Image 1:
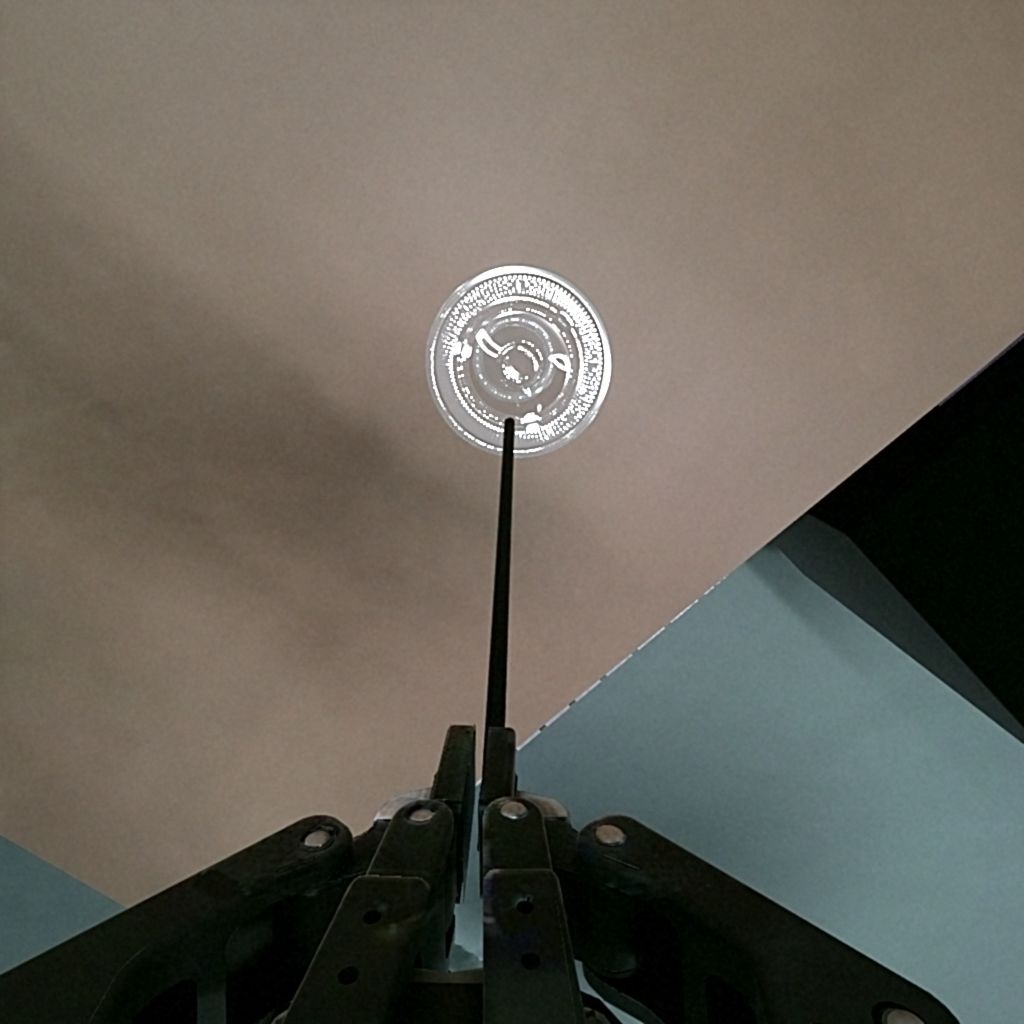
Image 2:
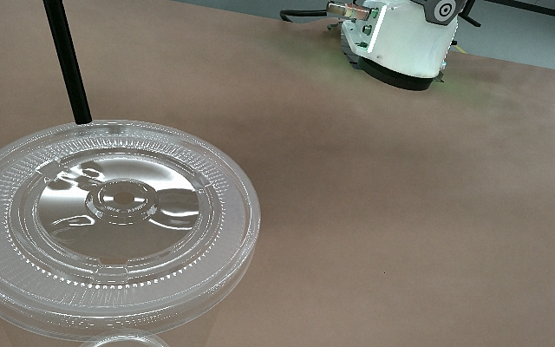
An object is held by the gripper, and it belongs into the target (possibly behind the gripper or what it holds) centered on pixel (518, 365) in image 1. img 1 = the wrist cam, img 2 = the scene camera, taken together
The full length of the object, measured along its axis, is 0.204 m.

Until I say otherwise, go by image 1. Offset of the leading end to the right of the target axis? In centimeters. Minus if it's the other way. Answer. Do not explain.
-0.51

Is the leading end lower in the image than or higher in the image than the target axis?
lower

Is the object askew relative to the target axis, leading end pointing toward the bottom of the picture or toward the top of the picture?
up

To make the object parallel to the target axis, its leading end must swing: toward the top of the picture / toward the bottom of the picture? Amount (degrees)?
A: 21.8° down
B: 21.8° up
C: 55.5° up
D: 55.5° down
A
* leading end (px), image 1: [509, 422]
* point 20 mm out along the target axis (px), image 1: [519, 367]
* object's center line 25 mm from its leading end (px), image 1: [508, 447]
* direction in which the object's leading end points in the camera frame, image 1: [0.02, -0.63, 0.78]
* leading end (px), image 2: [84, 122]
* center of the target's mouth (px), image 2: [124, 193]
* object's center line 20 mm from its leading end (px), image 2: [70, 67]
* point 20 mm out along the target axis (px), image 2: [125, 148]
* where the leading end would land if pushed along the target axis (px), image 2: [85, 151]
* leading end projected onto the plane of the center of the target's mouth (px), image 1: [509, 418]

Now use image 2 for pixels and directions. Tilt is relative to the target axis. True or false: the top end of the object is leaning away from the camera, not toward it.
True

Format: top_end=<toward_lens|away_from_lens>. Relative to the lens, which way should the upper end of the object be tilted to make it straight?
top_end=toward_lens

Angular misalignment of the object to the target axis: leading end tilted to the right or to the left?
right

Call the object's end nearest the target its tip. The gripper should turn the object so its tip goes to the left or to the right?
So the tip goes to the left.
